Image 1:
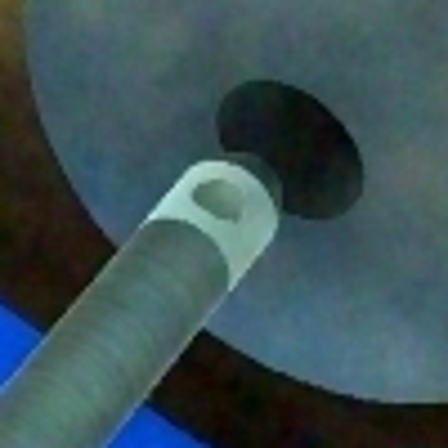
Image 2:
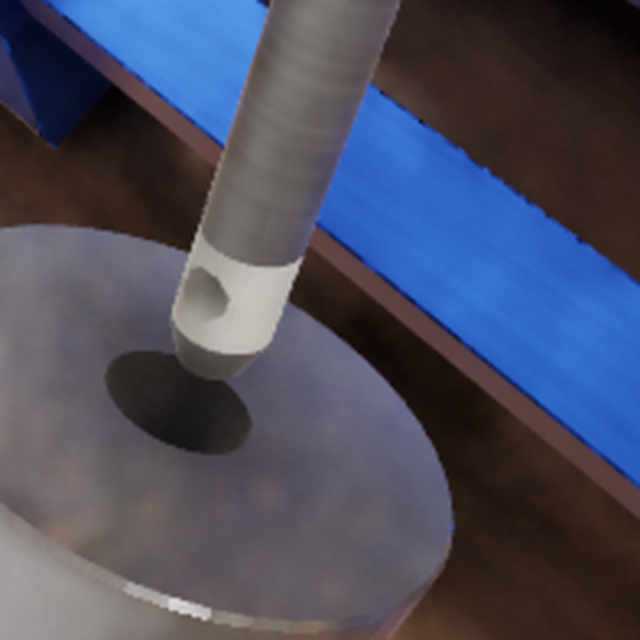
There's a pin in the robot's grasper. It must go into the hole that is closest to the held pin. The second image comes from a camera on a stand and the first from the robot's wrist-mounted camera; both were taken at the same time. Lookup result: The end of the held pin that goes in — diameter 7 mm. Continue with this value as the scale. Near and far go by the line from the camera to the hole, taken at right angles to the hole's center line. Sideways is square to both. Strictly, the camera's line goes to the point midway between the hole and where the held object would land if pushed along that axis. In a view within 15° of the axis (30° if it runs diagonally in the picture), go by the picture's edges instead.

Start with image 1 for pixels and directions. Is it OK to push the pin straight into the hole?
Not yet. Tilt the pin's rear end 9° further from the camera, pivoting on its leading end. Then guide it straight in.
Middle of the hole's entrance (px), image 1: x=289, y=150
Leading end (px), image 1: x=249, y=180
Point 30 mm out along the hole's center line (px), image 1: x=35, y=431
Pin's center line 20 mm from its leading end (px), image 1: x=111, y=347
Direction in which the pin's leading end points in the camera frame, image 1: [0.49, -0.54, 0.68]
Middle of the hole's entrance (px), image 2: x=178, y=400
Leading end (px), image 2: x=208, y=361
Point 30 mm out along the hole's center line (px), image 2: x=387, y=13
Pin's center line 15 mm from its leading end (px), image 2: x=273, y=175
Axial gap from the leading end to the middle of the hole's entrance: 4.1 mm
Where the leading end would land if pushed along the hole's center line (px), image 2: x=184, y=406
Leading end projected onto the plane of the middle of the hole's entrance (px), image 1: x=282, y=144
